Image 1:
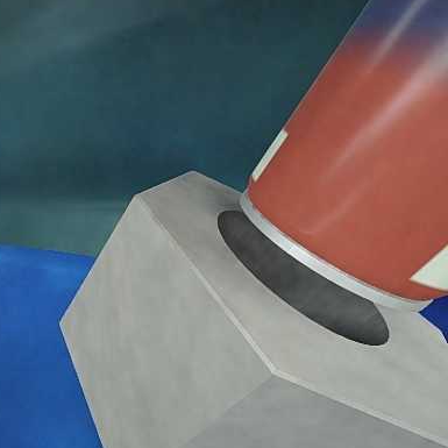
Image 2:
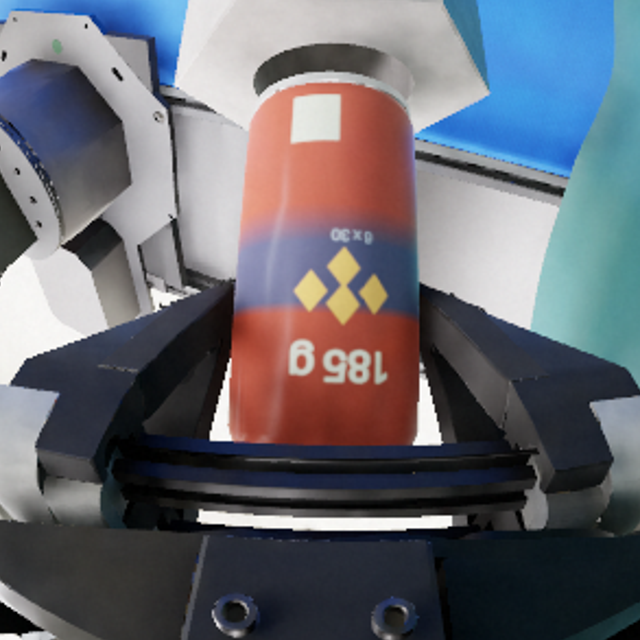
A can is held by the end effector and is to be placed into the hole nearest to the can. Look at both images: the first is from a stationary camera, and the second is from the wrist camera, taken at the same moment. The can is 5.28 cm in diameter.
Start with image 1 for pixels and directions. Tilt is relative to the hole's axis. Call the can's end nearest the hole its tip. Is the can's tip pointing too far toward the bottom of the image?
Yes
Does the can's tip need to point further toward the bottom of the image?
No
